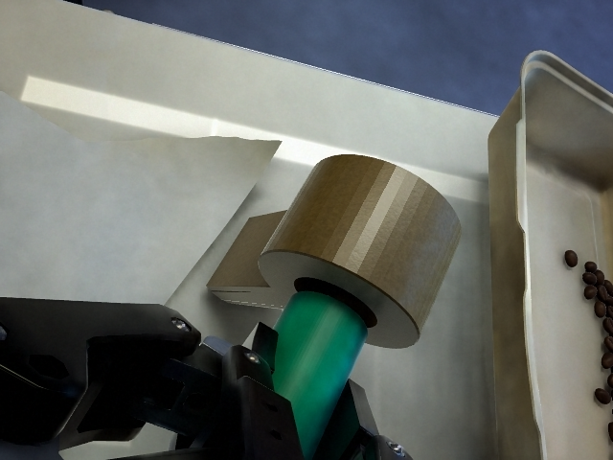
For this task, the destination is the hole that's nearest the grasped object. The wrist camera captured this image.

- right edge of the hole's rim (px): [376, 325]
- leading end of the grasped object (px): [328, 317]
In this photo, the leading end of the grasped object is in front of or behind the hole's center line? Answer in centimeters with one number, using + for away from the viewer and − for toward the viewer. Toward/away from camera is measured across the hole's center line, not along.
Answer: -0.4
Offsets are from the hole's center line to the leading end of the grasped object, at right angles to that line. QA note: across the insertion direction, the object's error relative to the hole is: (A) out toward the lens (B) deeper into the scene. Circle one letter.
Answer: A
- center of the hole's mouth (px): [334, 303]
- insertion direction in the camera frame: [0.45, -0.79, 0.42]
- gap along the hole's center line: 0.7 cm
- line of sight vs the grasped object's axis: 63 deg
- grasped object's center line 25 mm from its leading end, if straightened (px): [294, 383]
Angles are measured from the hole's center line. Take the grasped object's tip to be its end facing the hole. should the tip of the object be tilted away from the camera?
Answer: no
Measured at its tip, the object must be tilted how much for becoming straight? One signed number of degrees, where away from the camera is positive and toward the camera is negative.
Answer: -9°
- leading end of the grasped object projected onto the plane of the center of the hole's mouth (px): [336, 300]
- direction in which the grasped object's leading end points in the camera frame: [0.42, -0.72, 0.55]
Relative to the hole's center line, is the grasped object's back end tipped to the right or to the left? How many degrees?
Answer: 0 deg
